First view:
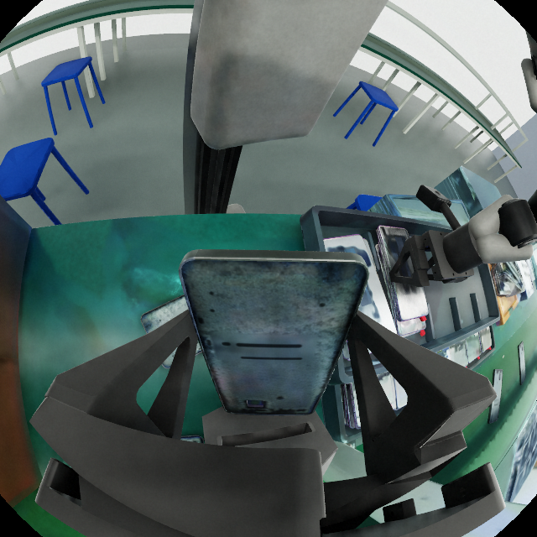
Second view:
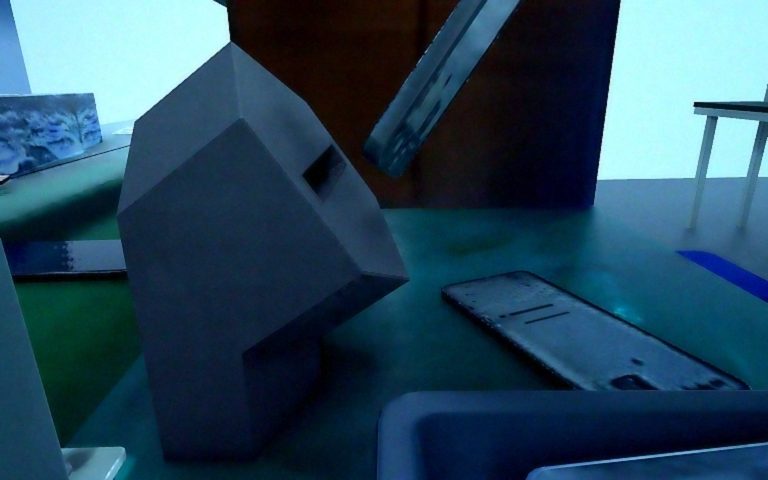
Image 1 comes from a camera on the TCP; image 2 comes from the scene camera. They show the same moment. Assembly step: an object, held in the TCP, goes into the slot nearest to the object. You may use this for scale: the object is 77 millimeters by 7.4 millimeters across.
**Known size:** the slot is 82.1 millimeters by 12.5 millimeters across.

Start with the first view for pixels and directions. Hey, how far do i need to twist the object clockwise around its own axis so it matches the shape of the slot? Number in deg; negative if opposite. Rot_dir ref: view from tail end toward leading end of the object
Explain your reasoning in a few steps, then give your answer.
Across its leading end, its midline runs from x=229, y=410 to x=308, y=411
Matched to the slot, that would run from x=230, y=419 to x=306, y=402
So it's rolled about 16° clockwise
Answer: -16
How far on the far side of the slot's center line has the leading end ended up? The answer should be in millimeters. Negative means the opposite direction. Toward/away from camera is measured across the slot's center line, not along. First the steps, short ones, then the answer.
The first view: leading end at x=269, y=412, slot at x=267, y=435
The second view: leading end at x=380, y=169, slot at x=328, y=168
Let g be the gap along the axis, d the offset away from the first view's camera, and s the offset to the right in the first view
s ≈ -1.6 mm
In the first view it looks 22.0 mm out along the axis: 0.58 g + 0.82 d = 22.0
In the second view it looks 17.9 mm out along the axis: 0.98 g - 0.07 d - 0.2 s = 17.9
Solving: g = 18.9 mm, d = 13.5 mm
Answer: 13.5
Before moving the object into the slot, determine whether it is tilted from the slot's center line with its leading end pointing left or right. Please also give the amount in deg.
right, 2 degrees
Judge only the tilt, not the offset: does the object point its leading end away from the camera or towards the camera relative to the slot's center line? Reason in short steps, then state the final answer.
Leading end at x=269, y=412
50 mm back along its center line: x=270, y=389
If it were straight, that would be at x=274, y=370
The difference has a component of 15.7 px towards the camera
At about 0.87 px/mm, that's 15.7 / 0.87 = 18.0 mm
Its tail end leans asin(18.0 / 50) = 21° that way, so its leading end points away from the camera
Answer: away
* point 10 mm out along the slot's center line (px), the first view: x=268, y=429
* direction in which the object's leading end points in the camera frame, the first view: [-0.01, 0.81, 0.59]
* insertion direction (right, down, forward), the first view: [-0.08, 0.96, 0.26]
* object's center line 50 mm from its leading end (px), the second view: x=449, y=70
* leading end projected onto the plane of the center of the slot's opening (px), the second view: x=345, y=194
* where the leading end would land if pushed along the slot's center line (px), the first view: x=267, y=424
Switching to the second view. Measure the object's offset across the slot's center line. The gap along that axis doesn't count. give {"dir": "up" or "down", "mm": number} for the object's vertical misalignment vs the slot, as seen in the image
{"dir": "down", "mm": 13.4}
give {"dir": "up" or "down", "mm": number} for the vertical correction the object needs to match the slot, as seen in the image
{"dir": "up", "mm": 13.4}
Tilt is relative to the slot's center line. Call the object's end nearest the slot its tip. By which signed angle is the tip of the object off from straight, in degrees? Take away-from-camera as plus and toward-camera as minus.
-8°
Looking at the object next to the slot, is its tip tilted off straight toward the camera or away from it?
Its tip is tilted off toward the camera.
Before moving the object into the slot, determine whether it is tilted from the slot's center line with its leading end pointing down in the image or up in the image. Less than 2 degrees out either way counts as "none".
down
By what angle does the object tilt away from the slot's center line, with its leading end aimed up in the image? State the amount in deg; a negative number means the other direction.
-20
